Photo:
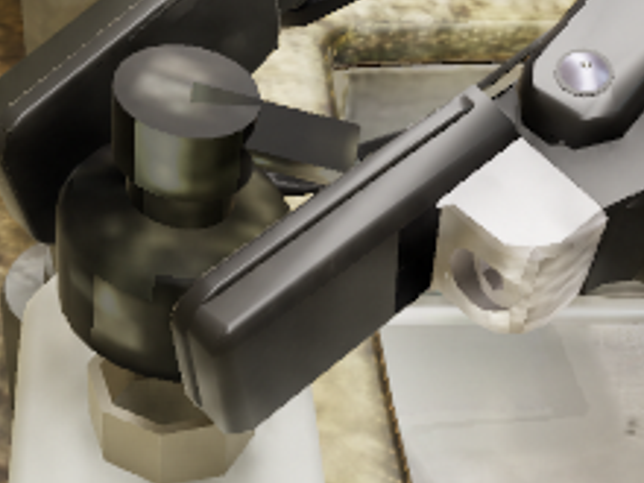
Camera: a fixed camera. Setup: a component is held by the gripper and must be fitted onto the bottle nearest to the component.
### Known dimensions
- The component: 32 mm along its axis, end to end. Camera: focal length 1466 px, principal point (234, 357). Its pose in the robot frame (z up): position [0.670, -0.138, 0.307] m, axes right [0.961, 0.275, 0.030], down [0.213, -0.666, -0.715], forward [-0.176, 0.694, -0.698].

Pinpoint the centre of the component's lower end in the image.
(171, 301)
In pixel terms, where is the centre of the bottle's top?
(172, 372)
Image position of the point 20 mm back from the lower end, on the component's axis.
(181, 170)
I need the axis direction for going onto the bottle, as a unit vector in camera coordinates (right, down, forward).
[-0.03, 0.72, 0.70]
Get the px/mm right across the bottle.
8.7
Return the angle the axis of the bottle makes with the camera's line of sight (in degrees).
45
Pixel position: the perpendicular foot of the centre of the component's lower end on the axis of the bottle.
(172, 304)
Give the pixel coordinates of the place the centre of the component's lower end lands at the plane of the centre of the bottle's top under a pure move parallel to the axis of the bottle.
(171, 369)
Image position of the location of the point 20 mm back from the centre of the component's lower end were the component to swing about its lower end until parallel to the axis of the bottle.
(171, 154)
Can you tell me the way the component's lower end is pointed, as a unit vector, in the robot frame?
[-0.08, 0.10, -0.99]
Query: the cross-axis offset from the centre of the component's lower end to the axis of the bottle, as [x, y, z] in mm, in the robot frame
[0.2, -0.5, 0.0]
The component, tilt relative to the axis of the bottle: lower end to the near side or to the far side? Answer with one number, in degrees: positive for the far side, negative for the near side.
7
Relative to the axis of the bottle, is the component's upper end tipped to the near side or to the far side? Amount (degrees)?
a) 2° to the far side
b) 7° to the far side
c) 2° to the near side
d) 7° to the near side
d
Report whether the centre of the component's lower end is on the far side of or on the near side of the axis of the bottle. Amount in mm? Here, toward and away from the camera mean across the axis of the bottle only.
1 mm to the far side
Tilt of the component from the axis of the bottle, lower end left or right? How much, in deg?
3° left
